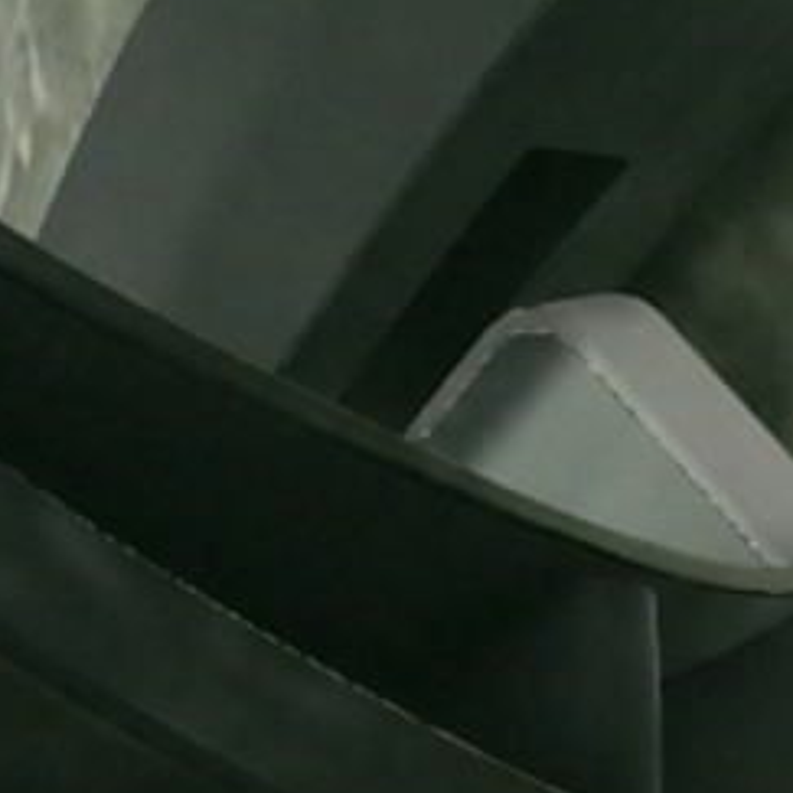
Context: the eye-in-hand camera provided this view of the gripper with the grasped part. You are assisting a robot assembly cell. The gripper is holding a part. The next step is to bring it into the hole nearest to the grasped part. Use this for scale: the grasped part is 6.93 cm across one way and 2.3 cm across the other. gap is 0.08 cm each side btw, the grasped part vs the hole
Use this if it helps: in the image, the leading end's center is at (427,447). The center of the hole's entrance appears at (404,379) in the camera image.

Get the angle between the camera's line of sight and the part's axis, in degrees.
75.5
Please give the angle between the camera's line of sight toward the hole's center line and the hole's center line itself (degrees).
72.4
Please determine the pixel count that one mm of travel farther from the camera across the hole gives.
2.5
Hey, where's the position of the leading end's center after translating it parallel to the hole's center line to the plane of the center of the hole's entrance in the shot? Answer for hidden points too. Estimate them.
(412,429)
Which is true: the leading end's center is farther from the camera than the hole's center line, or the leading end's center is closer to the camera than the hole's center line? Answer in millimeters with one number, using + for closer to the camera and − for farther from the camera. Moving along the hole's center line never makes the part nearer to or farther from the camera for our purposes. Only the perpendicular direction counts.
-20.0
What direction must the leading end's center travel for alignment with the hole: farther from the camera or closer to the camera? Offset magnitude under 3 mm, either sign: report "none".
Closer
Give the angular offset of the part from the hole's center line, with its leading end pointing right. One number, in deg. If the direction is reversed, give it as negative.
+0.2
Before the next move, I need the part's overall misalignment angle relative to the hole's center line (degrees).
0.8
